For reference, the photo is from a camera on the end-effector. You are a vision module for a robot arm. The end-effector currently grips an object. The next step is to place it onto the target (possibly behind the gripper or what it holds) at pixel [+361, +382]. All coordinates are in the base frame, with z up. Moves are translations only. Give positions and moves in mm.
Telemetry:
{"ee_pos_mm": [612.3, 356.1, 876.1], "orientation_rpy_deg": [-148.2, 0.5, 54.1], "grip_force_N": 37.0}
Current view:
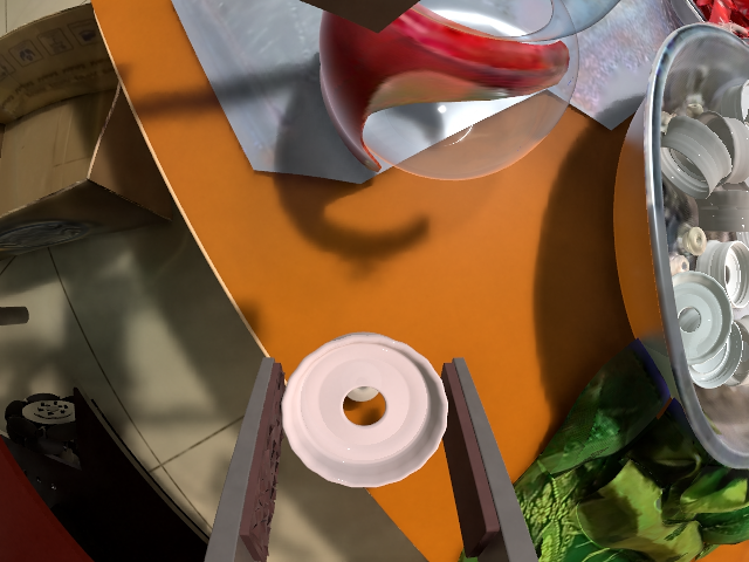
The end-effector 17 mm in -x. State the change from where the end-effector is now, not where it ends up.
[-17.0, 0.0, 0.0]
